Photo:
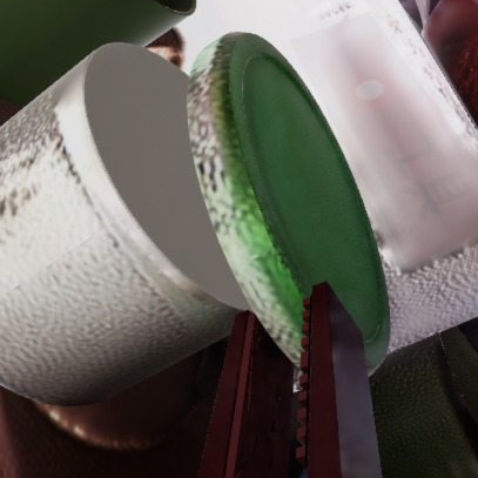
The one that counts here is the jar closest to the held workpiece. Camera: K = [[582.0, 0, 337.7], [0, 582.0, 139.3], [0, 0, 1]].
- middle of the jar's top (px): (205,170)
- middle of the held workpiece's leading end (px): (288,204)
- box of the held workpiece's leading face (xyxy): [185, 45, 360, 385]
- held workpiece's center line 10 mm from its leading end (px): (313,194)
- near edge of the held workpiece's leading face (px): (226,262)
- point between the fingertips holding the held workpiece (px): (299,327)
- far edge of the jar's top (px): (253,149)
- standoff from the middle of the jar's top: 22.5 mm
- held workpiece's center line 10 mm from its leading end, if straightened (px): (311,190)
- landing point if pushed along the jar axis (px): (236,236)
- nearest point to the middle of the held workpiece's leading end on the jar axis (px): (254,138)
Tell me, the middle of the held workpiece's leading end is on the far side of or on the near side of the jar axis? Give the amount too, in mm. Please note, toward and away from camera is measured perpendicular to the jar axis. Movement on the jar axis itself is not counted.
8.0 mm to the near side
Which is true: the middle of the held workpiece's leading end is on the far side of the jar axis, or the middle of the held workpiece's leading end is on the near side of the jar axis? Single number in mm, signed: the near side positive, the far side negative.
8.0
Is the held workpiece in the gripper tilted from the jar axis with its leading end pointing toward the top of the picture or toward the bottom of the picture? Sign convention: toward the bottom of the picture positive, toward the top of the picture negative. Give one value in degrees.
-9
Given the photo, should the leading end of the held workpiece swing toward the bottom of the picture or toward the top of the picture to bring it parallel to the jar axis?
down
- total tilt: 9 degrees
